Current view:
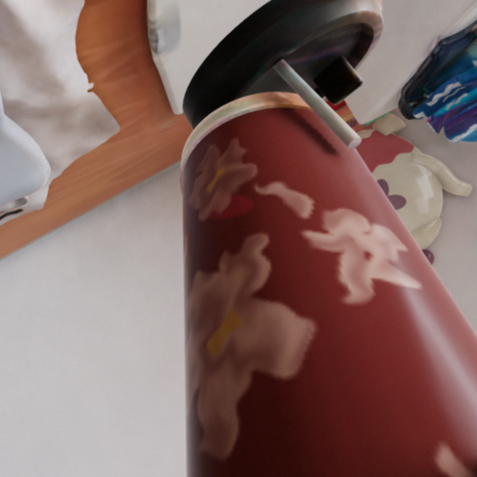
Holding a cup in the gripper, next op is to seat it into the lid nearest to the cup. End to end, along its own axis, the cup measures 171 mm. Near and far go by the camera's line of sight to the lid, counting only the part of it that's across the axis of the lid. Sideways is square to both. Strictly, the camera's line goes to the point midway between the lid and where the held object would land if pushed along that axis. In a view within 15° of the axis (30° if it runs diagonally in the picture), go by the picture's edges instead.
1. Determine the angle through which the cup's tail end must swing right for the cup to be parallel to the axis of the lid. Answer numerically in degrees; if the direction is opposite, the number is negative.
10
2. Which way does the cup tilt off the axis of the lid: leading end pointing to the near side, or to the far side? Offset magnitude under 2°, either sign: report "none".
far side
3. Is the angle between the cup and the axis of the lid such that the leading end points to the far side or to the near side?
far side
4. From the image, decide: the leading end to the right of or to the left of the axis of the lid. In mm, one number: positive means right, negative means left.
-27.7
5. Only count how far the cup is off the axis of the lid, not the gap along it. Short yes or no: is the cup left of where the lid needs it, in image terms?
Yes
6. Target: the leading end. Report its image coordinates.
[261, 158]
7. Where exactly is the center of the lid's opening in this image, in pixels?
[297, 87]
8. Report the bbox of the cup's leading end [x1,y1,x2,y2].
[181, 90, 343, 212]
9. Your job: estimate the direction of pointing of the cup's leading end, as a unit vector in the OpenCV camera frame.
[-0.04, -0.66, 0.75]
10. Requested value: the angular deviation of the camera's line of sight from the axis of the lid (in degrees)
72°
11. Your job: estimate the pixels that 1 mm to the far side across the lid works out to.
0.8
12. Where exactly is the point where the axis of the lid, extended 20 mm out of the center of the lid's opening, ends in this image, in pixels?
[326, 125]
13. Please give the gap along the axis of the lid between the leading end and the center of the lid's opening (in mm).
18.5 mm
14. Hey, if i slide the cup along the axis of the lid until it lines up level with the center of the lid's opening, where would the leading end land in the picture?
[236, 121]
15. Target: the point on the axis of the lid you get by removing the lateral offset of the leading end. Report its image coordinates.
[324, 122]
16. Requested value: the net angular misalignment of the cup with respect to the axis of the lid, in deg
36°
